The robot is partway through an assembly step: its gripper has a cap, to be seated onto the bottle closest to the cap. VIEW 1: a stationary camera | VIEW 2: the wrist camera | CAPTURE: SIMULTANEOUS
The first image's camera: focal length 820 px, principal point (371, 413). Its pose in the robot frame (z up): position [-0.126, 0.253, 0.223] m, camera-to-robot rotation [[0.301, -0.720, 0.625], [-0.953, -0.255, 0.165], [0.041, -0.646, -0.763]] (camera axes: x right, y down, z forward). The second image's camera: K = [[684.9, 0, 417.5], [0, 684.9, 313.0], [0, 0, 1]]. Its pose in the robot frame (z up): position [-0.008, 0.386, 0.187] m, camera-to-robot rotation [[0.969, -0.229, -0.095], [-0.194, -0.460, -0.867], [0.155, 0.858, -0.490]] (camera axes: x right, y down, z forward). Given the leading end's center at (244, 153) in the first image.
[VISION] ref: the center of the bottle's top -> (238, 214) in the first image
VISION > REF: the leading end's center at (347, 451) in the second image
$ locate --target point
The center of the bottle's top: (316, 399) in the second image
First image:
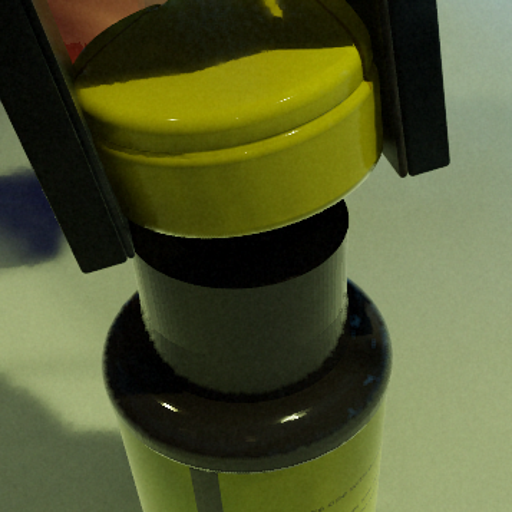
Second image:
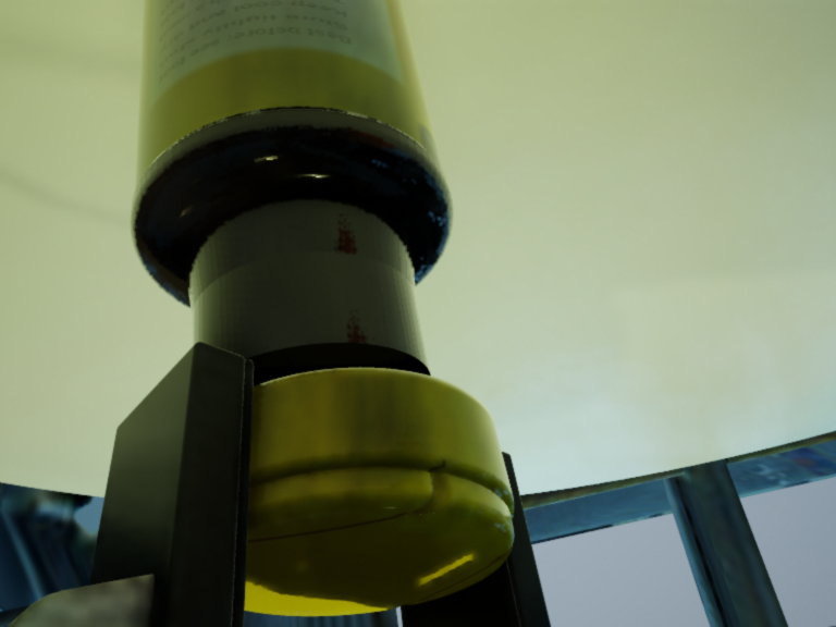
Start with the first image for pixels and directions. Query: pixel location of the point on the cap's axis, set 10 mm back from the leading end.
(228, 86)
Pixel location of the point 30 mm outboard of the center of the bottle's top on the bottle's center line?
(217, 9)
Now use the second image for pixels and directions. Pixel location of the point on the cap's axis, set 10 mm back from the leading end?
(350, 523)
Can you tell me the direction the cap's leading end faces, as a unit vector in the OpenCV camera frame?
[-0.11, -0.78, 0.61]
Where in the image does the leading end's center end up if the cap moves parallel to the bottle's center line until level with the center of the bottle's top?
(341, 394)
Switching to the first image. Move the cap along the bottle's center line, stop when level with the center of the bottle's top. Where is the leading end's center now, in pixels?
(249, 201)
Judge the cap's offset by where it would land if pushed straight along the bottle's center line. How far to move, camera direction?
3.1 mm toward the camera.
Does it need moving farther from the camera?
No.
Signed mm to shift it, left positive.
1.8 mm
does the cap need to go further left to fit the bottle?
yes
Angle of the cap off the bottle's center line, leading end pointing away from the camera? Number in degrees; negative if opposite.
-3
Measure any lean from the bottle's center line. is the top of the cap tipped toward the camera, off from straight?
no
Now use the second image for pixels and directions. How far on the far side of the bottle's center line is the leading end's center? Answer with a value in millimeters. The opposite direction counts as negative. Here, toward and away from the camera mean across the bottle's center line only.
-0.8
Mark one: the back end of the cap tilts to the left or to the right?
left
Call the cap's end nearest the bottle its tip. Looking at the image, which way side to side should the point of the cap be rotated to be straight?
Left
